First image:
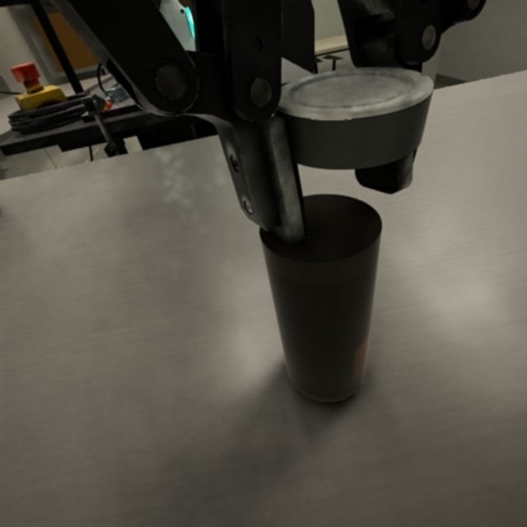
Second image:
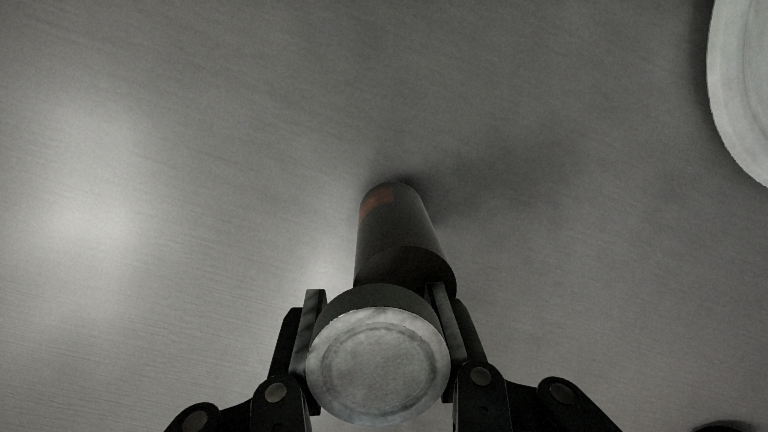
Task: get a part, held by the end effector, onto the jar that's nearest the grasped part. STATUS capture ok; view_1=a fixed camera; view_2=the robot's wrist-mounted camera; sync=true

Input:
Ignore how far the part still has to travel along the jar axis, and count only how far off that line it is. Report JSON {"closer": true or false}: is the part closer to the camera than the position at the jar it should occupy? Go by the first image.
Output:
{"closer": false}
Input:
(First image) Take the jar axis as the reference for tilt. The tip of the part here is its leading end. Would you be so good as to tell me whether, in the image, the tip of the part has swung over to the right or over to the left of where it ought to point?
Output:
It has swung 2° over to the left.
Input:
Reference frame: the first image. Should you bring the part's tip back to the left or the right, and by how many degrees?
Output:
The right, 2°
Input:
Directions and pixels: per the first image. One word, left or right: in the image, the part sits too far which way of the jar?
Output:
right
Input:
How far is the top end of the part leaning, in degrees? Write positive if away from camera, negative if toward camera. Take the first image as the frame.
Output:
-3°
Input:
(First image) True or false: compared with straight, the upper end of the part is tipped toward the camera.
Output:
True
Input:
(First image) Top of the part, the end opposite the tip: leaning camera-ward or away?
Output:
Camera-ward
